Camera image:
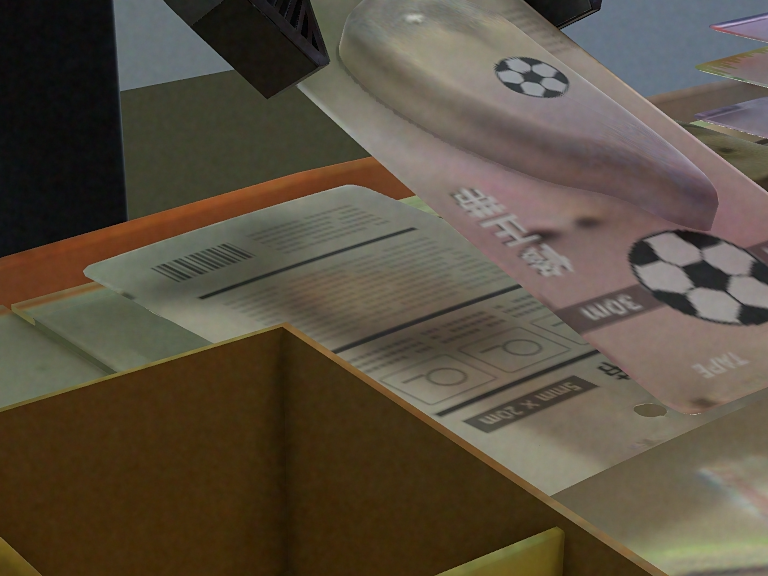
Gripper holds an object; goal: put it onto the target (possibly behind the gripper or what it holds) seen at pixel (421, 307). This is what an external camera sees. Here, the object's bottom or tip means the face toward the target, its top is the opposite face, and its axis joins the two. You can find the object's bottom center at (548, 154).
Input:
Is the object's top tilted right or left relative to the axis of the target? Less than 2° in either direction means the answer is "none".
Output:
Right
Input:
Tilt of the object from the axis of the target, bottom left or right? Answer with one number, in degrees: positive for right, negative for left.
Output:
-11
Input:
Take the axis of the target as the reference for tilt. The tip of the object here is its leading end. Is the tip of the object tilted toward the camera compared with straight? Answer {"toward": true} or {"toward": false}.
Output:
{"toward": false}
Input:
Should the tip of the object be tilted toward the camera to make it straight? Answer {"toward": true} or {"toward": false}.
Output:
{"toward": true}
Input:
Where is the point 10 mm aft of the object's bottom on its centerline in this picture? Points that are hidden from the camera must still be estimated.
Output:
(559, 117)
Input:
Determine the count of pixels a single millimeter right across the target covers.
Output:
4.2
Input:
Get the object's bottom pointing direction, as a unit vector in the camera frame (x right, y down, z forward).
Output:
[-0.18, 0.77, 0.61]
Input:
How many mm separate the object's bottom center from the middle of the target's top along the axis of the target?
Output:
38.0 mm
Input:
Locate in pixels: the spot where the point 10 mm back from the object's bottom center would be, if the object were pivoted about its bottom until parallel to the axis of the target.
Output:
(550, 111)
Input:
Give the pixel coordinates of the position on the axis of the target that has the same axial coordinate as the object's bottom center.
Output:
(423, 153)
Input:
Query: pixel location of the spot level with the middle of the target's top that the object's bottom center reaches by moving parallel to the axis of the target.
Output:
(541, 309)
